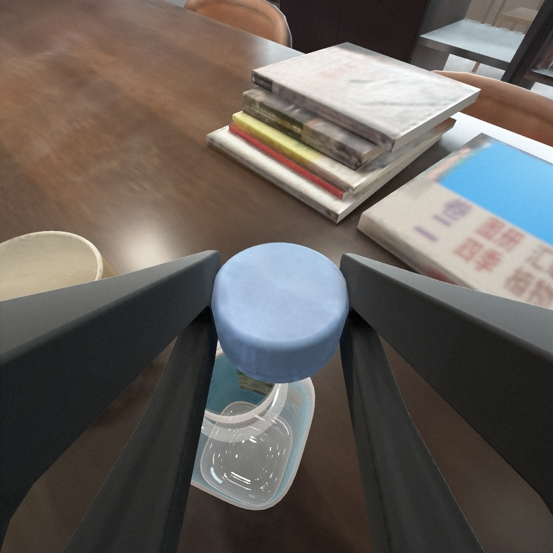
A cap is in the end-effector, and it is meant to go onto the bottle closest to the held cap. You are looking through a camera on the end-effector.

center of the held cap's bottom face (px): (278, 325)
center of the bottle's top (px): (232, 363)
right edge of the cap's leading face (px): (338, 322)
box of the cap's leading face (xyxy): [218, 280, 339, 384]
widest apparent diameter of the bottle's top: 103 px
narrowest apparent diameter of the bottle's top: 95 px
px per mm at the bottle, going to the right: 3.8
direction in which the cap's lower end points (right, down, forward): [-0.02, 0.66, 0.75]
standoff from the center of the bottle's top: 10.3 mm
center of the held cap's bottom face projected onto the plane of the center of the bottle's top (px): (277, 343)
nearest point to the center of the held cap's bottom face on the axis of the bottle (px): (229, 347)

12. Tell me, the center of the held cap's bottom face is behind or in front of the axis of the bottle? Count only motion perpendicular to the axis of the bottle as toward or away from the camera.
behind

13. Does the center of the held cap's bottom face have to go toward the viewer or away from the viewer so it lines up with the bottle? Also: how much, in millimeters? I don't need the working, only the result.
5.3 mm toward

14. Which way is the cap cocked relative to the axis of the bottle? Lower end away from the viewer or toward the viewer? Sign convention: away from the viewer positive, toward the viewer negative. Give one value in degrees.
-4

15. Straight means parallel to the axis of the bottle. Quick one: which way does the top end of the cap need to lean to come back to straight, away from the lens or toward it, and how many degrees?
Toward the lens, 4°

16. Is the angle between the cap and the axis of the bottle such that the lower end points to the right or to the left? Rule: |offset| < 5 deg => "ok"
ok
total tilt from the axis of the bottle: 4 deg
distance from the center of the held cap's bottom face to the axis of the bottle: 13.5 mm
